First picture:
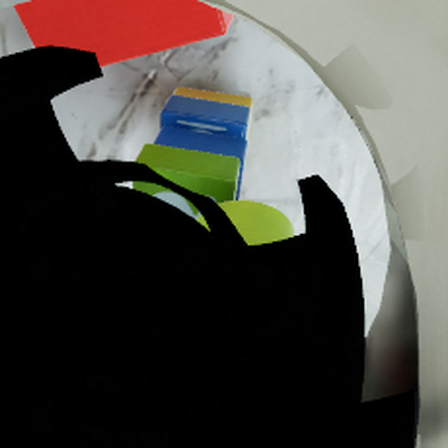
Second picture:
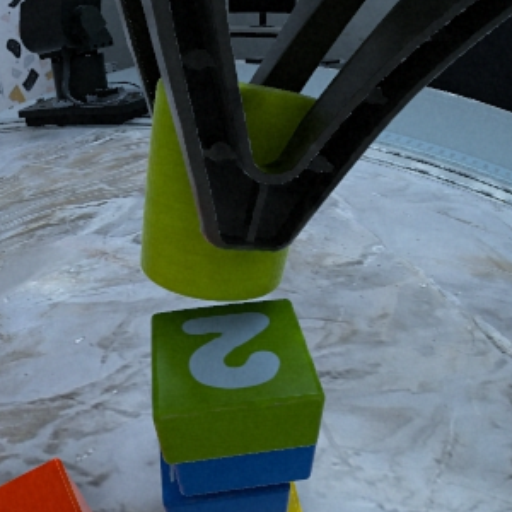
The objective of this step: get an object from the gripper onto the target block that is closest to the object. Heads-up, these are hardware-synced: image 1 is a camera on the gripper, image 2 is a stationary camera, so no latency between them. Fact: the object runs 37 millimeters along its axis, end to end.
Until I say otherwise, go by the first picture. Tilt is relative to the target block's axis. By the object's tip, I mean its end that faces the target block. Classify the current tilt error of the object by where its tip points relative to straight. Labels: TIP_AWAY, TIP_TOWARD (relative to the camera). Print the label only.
TIP_TOWARD
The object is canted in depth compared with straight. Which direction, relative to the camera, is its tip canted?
Toward the camera
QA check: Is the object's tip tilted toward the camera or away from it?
The tip is tilted 11° toward the camera.
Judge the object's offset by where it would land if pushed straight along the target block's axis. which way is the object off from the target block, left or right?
right
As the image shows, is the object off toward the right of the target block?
Yes
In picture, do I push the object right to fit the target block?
No
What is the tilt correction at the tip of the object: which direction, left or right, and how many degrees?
Right, 7°
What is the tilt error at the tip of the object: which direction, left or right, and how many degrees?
Left, 7°
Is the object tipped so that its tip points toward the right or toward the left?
Its tip points toward the left.
